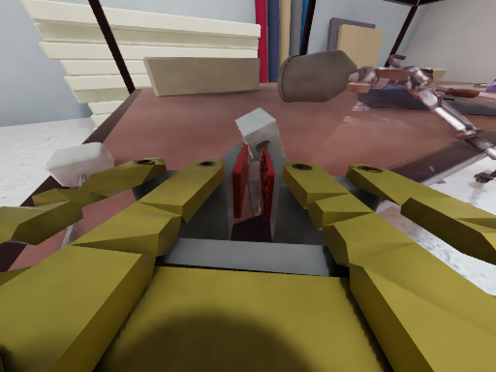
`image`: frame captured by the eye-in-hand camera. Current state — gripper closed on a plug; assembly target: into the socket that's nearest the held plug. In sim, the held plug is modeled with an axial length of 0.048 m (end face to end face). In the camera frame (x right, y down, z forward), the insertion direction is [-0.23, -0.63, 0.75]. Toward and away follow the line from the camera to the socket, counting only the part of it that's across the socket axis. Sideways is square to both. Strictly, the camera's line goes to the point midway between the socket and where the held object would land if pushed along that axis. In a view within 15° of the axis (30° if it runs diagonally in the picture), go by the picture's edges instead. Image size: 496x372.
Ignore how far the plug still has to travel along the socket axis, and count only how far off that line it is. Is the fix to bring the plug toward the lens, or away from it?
Toward the lens, 3.3 mm.

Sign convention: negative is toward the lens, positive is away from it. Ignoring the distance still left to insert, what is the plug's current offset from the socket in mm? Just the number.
3.3

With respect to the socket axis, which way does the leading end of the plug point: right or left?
Right

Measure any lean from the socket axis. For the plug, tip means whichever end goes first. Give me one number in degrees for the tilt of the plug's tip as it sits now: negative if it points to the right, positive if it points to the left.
-17°

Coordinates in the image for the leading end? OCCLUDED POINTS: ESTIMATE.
(254, 159)

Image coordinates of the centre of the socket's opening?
(263, 146)

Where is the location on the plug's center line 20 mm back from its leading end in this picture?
(254, 176)

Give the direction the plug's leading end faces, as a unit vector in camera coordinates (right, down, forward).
[0.04, -0.73, 0.68]

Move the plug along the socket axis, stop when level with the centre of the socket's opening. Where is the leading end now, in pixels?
(253, 157)
